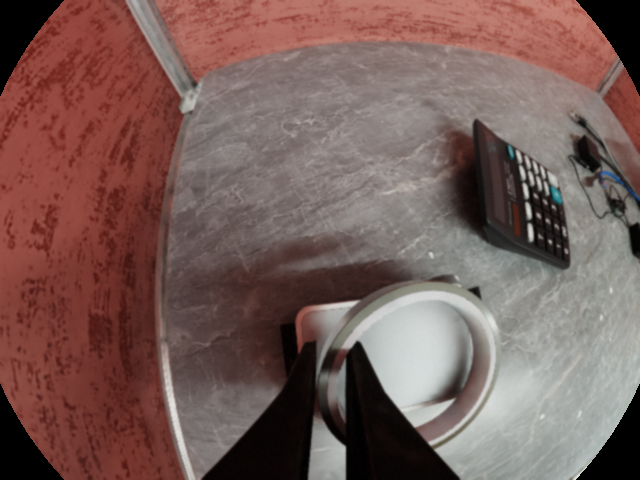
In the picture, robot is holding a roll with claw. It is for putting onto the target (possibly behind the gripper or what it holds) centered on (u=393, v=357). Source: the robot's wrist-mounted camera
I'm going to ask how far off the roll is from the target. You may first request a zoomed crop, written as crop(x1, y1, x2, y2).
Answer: crop(250, 180, 550, 480)
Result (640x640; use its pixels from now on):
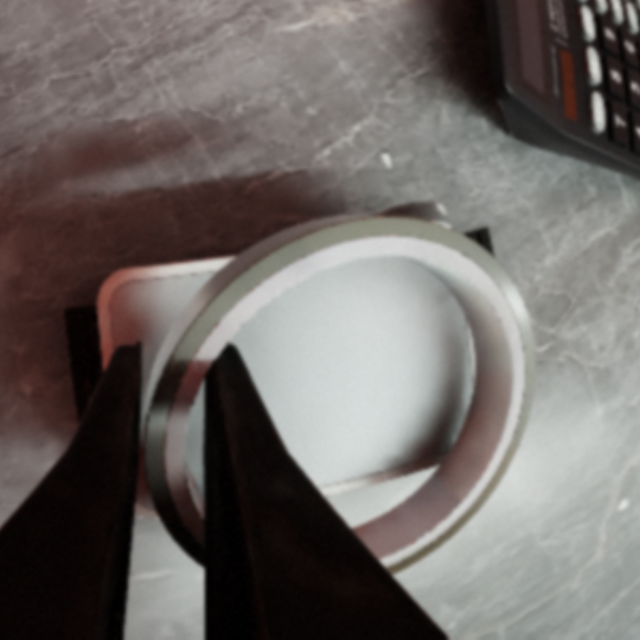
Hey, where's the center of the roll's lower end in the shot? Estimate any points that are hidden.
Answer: [341, 407]
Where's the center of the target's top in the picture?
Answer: [306, 377]
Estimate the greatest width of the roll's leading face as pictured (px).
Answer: 379
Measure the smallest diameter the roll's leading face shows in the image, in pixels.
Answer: 312
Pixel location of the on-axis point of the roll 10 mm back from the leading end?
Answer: [357, 423]
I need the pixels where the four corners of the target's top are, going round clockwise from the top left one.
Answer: [91, 270], [458, 213], [488, 449], [119, 523]
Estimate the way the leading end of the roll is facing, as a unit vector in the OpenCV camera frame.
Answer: [0.00, 0.15, 0.99]
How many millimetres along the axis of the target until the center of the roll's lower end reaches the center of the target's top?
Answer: Can't tell exactly from nearly end-on: about 5 to 20 mm. A look from the side would settle it.
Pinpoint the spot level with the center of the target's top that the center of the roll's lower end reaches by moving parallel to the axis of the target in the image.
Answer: [328, 398]
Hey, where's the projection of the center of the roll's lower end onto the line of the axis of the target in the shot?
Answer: [317, 384]
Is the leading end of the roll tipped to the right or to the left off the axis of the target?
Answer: left
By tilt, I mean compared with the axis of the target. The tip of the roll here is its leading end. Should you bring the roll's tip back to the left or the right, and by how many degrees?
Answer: The right, 5°
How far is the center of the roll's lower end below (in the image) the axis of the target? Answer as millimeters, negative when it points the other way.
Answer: 6
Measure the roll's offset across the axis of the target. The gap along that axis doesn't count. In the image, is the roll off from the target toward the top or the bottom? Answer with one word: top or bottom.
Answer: bottom
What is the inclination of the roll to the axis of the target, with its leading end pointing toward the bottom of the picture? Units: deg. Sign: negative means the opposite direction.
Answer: -11
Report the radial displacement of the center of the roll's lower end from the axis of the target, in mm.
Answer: 8
